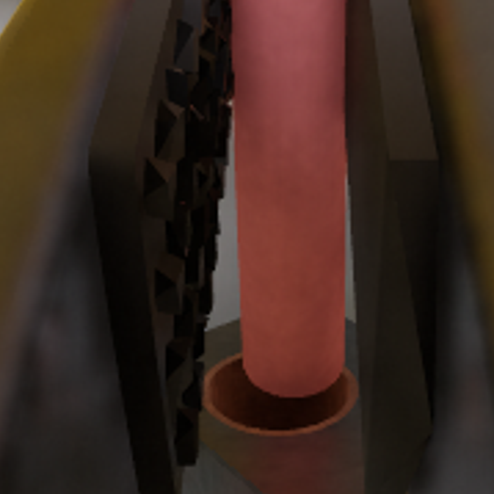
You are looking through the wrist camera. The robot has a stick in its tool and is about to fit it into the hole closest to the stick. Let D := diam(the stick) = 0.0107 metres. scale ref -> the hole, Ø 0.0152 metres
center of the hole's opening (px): (279, 388)
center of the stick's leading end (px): (293, 362)
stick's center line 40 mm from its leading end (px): (289, 34)
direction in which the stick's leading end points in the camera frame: [0.00, 0.90, 0.44]
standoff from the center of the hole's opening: 2.9 mm
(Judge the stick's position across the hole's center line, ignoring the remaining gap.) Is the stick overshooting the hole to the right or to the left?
right
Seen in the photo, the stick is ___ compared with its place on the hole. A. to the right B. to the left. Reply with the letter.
A
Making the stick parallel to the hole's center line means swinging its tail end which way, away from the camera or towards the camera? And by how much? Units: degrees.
away, 14°
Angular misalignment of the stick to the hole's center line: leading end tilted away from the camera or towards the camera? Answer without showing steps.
away
